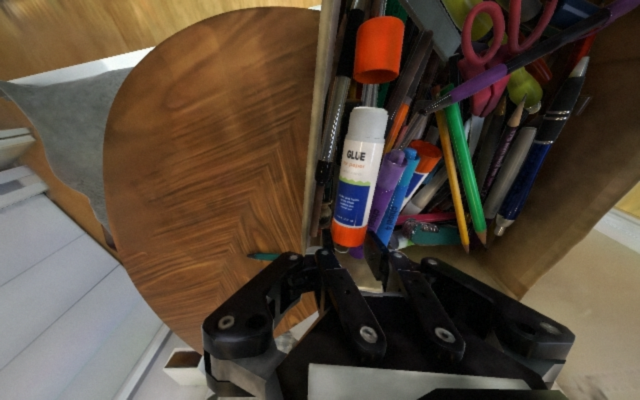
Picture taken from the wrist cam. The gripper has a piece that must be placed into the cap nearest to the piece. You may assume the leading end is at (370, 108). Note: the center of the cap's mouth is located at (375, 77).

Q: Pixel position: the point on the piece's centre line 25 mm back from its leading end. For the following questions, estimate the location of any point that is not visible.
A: (363, 148)
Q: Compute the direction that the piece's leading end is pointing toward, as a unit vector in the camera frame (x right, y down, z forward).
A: [0.10, -0.94, -0.32]
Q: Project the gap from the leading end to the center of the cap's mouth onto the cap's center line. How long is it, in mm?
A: 19.0 mm
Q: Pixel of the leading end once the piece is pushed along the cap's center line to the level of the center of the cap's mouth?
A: (372, 75)
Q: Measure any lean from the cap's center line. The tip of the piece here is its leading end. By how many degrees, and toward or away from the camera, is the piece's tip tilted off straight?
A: 4 degrees, toward the camera.
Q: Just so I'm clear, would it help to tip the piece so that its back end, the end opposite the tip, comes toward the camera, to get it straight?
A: Yes
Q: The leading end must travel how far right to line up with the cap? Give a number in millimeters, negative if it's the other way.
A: 1.6
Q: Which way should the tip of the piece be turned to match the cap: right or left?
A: Left
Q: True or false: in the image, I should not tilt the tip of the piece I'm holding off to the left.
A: False
